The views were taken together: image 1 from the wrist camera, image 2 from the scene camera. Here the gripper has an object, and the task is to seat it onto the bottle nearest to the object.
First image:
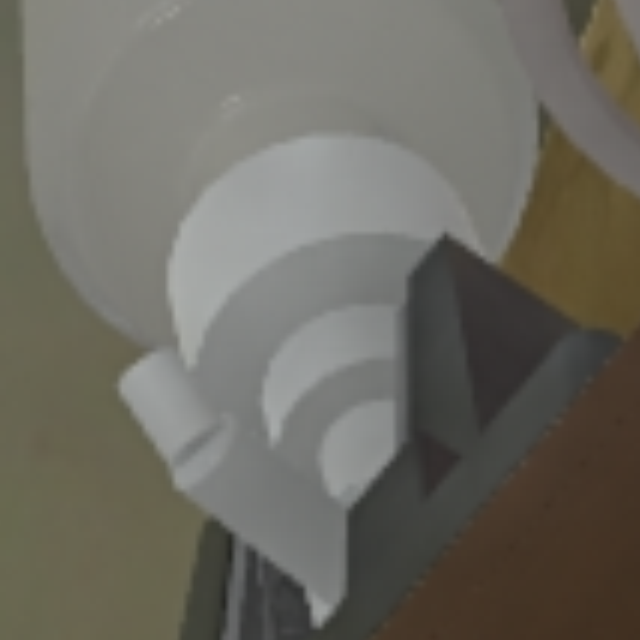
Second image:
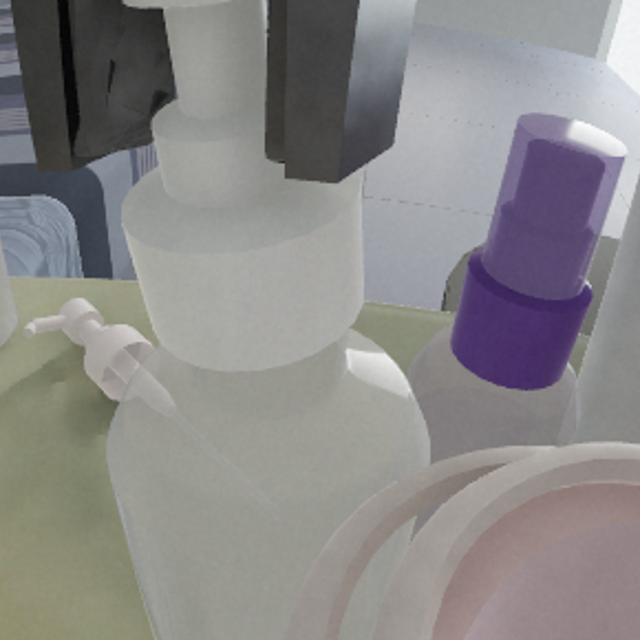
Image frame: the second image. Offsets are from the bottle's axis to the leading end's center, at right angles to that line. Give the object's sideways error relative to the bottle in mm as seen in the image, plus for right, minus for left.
-1.7 mm
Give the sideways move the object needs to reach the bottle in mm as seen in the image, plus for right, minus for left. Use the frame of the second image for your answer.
+1.7 mm
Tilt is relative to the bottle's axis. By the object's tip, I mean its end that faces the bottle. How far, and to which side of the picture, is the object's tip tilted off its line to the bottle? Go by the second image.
6° to the right
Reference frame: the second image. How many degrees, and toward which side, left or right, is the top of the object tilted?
6 degrees, left
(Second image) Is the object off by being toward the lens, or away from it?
Toward the lens, 0.7 mm.
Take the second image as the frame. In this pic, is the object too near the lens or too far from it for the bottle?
Too near
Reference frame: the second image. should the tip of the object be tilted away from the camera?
no
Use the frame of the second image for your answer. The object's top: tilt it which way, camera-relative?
Away from the camera.
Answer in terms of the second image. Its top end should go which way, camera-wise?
Away from the camera.
